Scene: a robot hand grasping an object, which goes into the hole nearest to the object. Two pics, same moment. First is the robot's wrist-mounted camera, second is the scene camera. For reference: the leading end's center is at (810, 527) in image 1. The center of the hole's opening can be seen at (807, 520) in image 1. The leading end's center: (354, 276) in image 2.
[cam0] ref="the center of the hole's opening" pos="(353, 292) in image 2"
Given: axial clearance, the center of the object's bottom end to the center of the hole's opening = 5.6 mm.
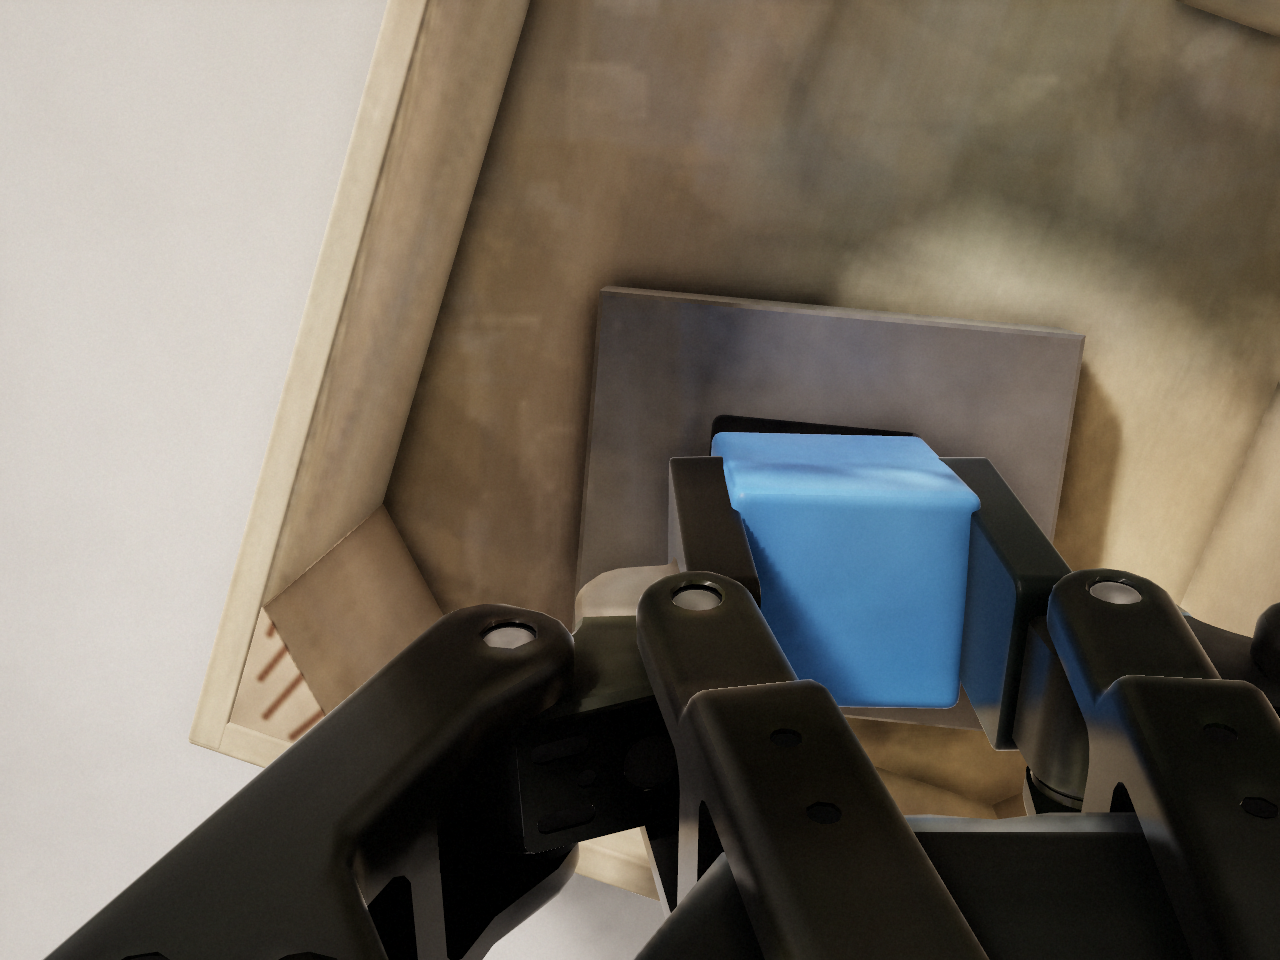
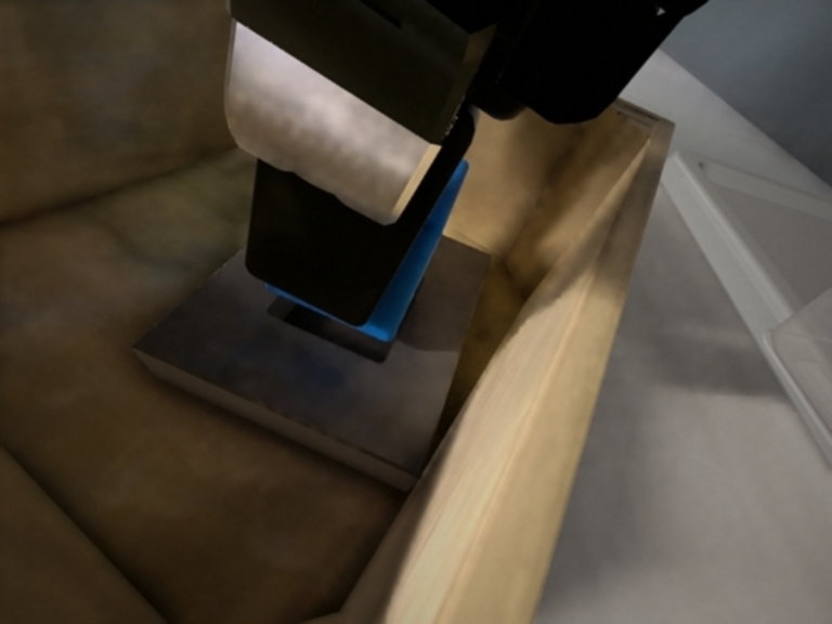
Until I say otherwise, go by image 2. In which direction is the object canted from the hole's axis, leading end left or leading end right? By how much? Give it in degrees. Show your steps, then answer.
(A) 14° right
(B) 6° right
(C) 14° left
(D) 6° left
Leading end at (354, 276)
10 mm back along its center line: (363, 242)
If it were straight, that would be at (358, 244)
The difference has a component of 5.1 px right
At about 4.84 px/mm, that's 5.1 / 4.84 = 1.1 mm
Its rear end leans asin(1.1 / 10) = 6° that way, so its leading end points left
Final answer: D
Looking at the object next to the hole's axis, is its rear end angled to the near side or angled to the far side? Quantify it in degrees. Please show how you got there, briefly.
Leading end at (354, 276)
10 mm back along its center line: (363, 242)
If it were straight, that would be at (358, 244)
The difference has a component of 2.1 px to the far side
At about 3.21 px/mm, that's 2.1 / 3.21 = 0.7 mm
Its rear end leans asin(0.7 / 10) = 4° that way, so its leading end points to the near side
Final answer: Far side, 4°
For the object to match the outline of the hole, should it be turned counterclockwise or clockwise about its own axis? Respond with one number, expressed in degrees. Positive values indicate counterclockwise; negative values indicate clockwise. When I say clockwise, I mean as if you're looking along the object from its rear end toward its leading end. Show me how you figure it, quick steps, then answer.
Across its leading end, its midline runs from (299, 251) to (409, 300)
Matched to the hole, that would run from (300, 249) to (408, 302)
So it's rolled about 3° counterclockwise
Final answer: -3
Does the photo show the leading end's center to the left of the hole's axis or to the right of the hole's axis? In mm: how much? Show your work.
Leading end at (354, 276), hole at (353, 292)
Gap along the axis ≈ 5.6 mm
Pushed straight in, it lands at (352, 291)
Its miss has a component of 1.1 px left
Scale that way ≈ 4.15 px/mm
Offset = 1.1 / 4.15 = 0.3 mm
Final answer: Left, 0.3 mm
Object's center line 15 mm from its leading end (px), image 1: (829, 564)
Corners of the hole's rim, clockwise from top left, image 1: (713, 413), (924, 433), (899, 625), (694, 604)
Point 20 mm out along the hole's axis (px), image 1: (817, 555)
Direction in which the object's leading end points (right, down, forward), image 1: [-0.04, -0.28, 0.96]
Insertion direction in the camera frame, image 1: [0.06, -0.20, 0.98]
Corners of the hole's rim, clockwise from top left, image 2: (331, 235), (426, 276), (382, 365), (263, 312)
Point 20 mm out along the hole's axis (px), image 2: (361, 228)
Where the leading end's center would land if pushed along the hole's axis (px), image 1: (808, 518)
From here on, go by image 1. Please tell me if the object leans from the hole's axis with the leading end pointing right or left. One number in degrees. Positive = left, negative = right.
5
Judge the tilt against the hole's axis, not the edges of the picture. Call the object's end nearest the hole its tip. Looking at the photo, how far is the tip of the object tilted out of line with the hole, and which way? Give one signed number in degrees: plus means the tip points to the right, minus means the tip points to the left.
-5°
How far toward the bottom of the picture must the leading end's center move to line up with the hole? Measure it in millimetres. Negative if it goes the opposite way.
0.3
